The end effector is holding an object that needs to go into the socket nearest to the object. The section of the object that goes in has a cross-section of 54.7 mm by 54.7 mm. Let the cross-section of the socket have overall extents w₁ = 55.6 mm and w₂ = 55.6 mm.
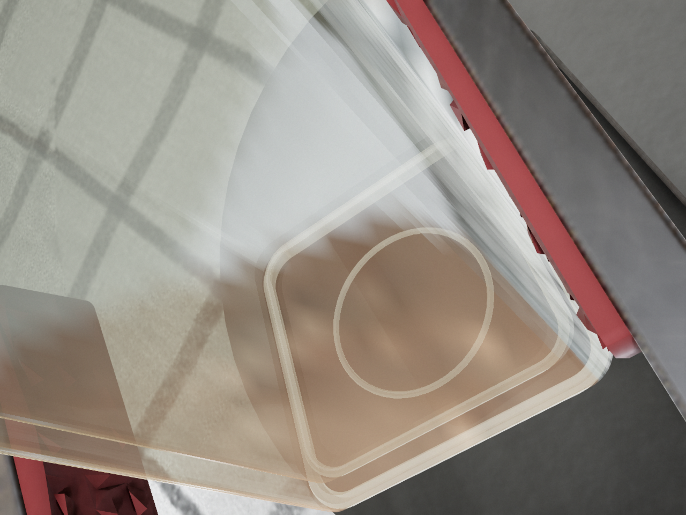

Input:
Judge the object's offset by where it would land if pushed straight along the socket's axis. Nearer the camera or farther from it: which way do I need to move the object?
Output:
Nearer the camera.
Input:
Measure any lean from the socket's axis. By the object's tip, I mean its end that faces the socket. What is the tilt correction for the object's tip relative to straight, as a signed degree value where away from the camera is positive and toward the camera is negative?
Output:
+10°
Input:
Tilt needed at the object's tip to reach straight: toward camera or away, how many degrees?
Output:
Away, 10°
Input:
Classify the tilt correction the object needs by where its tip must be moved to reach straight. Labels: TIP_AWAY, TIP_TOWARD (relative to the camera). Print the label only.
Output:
TIP_AWAY
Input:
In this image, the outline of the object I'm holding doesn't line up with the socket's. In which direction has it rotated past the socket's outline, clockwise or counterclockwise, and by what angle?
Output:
Clockwise, 6°.
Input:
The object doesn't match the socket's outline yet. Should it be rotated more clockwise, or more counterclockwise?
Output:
It should be rotated more counterclockwise.
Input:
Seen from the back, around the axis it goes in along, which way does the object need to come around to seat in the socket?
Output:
Counterclockwise
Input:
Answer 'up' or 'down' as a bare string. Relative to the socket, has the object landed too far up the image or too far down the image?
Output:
down
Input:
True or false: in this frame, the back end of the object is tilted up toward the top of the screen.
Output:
True
